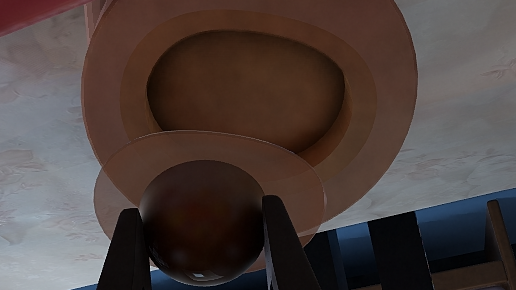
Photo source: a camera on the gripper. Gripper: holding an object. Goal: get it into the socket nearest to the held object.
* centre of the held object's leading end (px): (210, 203)
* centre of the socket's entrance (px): (248, 107)
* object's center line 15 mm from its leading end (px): (213, 251)
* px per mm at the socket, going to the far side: 3.7
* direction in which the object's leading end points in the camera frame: [-0.02, -0.63, 0.78]
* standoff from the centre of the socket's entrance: 33 mm
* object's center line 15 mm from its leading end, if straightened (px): (212, 245)
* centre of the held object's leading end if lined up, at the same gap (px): (259, 174)
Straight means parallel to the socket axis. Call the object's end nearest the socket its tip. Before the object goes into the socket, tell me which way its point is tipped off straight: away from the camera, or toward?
Toward
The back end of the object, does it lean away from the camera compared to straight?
Yes
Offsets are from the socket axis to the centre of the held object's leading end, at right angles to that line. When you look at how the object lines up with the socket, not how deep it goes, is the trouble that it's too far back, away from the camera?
Yes
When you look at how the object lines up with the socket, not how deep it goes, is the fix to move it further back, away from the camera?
No
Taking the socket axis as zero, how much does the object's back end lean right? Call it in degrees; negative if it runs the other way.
0
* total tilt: 6 degrees
